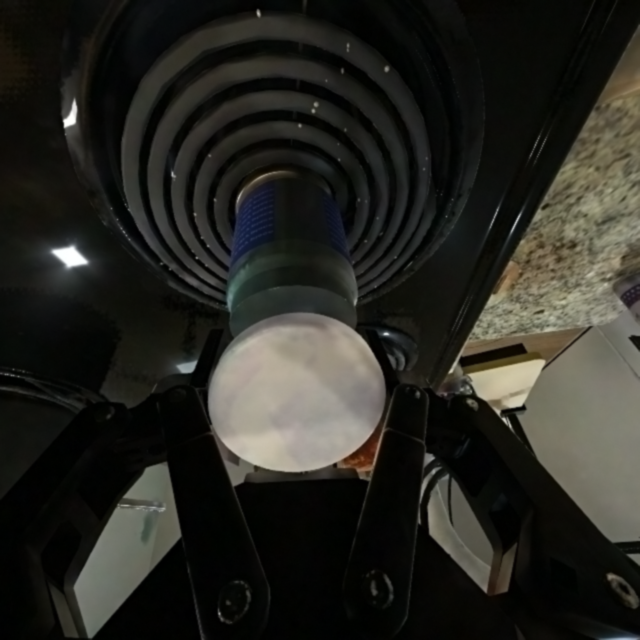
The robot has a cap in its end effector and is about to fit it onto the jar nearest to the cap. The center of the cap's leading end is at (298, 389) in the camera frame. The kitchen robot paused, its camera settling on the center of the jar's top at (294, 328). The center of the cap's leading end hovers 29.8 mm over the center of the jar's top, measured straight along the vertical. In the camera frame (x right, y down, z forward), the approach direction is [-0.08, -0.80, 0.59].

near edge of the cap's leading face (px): (295, 310)
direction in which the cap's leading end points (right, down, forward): [-0.08, -0.35, 0.93]

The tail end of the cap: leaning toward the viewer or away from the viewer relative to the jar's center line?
toward

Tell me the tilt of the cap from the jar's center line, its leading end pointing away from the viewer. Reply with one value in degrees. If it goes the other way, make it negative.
33
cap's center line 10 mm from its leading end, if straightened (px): (299, 413)
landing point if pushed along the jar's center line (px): (295, 328)
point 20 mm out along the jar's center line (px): (295, 367)
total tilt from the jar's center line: 33 deg
